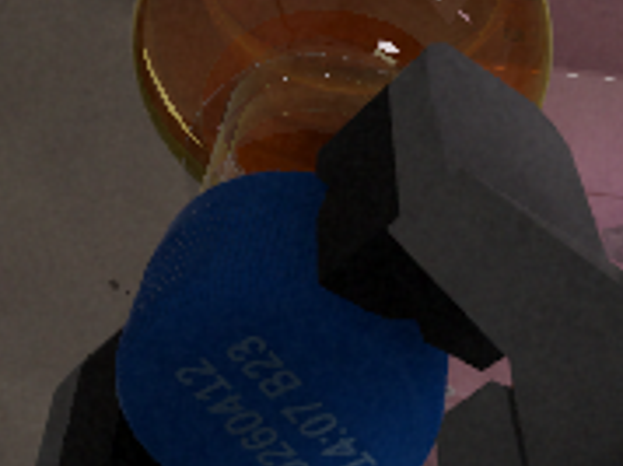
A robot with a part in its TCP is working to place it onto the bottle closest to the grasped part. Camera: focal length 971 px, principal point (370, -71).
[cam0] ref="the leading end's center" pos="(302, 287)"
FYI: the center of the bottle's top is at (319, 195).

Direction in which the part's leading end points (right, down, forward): [0.11, -0.39, 0.91]
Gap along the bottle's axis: 15.9 mm
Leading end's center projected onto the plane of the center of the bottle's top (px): (318, 180)
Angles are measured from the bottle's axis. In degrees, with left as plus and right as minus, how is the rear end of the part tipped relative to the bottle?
+3°
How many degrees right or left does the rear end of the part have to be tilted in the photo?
3° right.
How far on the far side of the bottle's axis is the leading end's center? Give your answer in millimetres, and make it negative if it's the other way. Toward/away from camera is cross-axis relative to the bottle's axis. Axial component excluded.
-1.9
